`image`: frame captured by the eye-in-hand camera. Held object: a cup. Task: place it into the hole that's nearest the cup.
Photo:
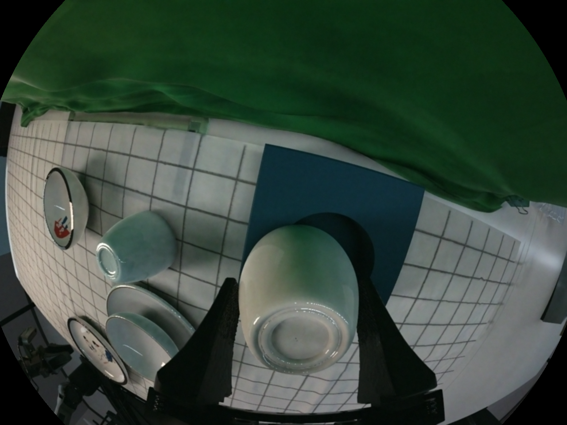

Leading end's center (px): (296, 276)
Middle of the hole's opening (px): (324, 264)
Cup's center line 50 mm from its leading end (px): (298, 311)
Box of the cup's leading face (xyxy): [246, 224, 348, 319]
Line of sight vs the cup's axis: 21°
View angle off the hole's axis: 24°
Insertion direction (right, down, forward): [0.05, -0.15, 0.99]
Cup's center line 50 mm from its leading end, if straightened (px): (297, 318)
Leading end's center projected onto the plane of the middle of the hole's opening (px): (296, 274)

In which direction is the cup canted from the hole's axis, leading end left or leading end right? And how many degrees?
Left, 1°

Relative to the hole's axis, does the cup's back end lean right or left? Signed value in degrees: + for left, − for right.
-1

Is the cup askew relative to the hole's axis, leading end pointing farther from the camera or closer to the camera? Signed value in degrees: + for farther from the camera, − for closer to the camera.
4

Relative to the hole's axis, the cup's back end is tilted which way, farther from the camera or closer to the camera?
Closer

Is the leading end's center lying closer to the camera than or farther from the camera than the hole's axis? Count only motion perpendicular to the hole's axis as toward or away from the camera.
Farther

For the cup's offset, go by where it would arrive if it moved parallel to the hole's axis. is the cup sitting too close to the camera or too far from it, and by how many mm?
too far from the camera, 3.7 mm

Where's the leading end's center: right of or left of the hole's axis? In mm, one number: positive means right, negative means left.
-21.4

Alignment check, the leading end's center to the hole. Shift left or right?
Right
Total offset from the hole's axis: 21.7 mm
